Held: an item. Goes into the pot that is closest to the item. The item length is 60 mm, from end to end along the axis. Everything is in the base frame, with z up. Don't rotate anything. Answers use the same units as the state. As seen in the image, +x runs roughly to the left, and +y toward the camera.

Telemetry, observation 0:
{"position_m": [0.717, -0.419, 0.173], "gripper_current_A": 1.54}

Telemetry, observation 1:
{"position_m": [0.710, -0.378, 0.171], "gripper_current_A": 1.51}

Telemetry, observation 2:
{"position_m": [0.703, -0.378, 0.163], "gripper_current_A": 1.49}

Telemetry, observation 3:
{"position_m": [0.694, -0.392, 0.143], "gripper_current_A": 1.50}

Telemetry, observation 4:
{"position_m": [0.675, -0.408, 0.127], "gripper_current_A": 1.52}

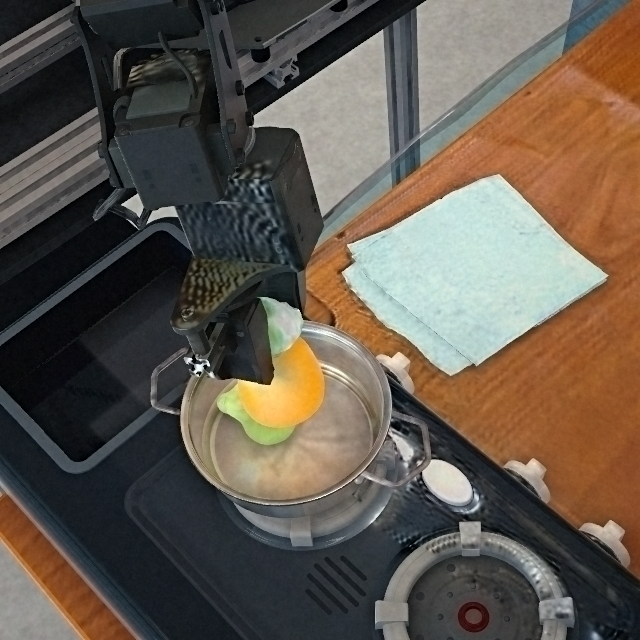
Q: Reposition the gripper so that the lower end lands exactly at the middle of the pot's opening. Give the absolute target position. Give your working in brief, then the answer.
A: Now at [0.675, -0.408, 0.127]
Move by [0.001, 0.000, -0.009]
x: 0.675 + 0.001 = 0.676
y: -0.408 + 0.000 = -0.408
z: 0.127 - 0.009 = 0.118
So: [0.676, -0.408, 0.118]
